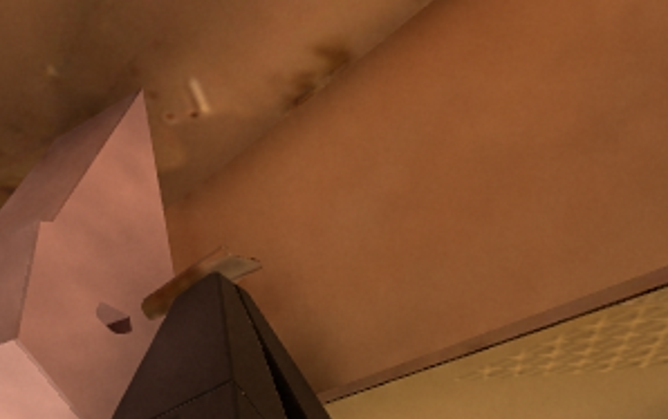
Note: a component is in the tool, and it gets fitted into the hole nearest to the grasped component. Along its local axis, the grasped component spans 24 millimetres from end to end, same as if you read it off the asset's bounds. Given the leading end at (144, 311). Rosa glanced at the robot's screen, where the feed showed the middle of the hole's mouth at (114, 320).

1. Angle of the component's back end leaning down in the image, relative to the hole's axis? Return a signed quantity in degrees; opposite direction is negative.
-7
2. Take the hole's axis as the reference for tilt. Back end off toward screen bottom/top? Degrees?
Toward screen top, 7°
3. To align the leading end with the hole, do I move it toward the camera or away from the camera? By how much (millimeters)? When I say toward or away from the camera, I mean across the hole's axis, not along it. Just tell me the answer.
toward, 7.1 mm
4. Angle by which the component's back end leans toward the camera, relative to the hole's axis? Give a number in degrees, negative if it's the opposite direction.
-19
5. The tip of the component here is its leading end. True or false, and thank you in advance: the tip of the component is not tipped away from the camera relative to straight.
True
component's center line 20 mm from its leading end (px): (237, 264)
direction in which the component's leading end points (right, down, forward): [-0.87, 0.43, 0.23]
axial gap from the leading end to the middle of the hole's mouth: 1.5 mm
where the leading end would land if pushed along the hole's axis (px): (139, 313)
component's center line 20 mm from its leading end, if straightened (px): (229, 281)
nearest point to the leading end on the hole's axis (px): (119, 318)
